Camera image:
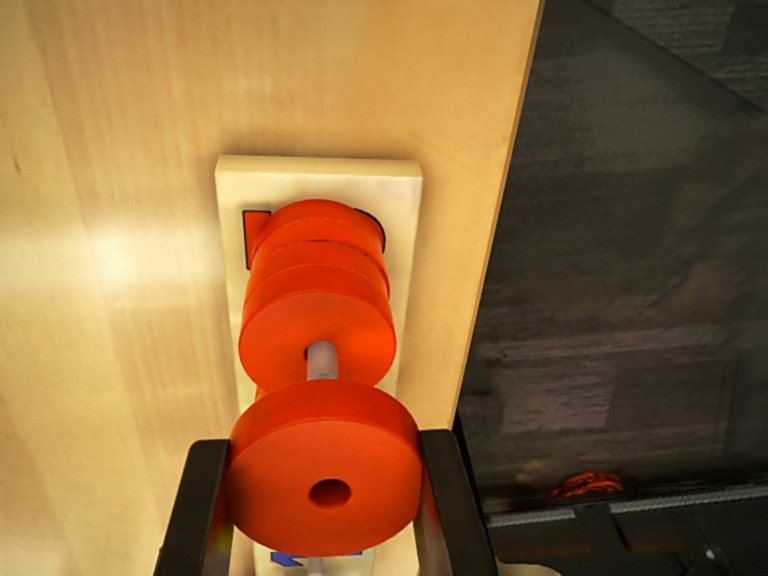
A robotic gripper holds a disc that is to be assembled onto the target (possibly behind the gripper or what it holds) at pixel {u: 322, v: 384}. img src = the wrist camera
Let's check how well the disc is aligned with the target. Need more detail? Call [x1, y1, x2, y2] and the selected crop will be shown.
[100, 256, 420, 576]
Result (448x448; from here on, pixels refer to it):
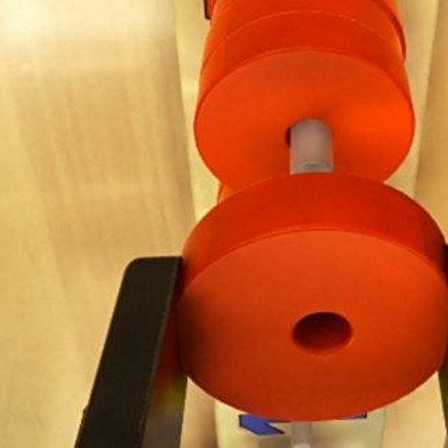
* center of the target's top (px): [312, 179]
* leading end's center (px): [316, 273]
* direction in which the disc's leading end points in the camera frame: [-0.09, -0.52, 0.85]
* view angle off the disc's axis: 47°
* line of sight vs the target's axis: 46°
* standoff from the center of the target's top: 19.7 mm
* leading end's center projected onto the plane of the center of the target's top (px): [313, 170]
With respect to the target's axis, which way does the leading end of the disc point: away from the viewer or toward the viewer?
away
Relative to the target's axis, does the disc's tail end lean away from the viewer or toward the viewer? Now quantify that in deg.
6° toward
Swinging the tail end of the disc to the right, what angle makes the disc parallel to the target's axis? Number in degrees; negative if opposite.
1
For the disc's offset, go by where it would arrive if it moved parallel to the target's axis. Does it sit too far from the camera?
No.
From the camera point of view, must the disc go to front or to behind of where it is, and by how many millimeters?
To behind, 2.1 mm
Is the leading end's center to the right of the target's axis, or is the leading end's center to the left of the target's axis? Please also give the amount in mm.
0.3 mm right
